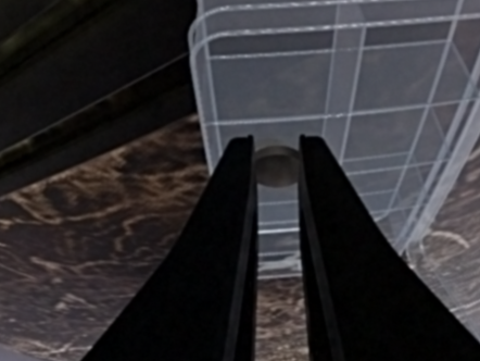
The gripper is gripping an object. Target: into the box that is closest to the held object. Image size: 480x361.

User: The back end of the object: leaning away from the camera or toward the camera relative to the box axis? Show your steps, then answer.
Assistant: If it were straight, the object would be seen about 57° from end-on
It's seen about 52° from end-on
Its back end leans 57 - 52 = 5° toward the camera, so its leading end points away from the camera
Final answer: toward
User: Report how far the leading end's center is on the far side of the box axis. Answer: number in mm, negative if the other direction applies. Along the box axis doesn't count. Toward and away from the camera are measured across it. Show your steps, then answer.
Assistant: Leading end at (277,158), box at (276,153)
Gap along the axis ≈ 4.1 mm
Pushed straight in, it lands at (275,143)
Its miss has a component of 10.2 px toward the camera
Scale that way ≈ 2.48 px/mm
Offset = 10.2 / 2.48 = 4.1 mm
Final answer: -4.1
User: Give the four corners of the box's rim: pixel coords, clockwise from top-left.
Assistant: (204,124), (347,115), (336,174), (214,183)
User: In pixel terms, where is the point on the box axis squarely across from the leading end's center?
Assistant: (277,168)
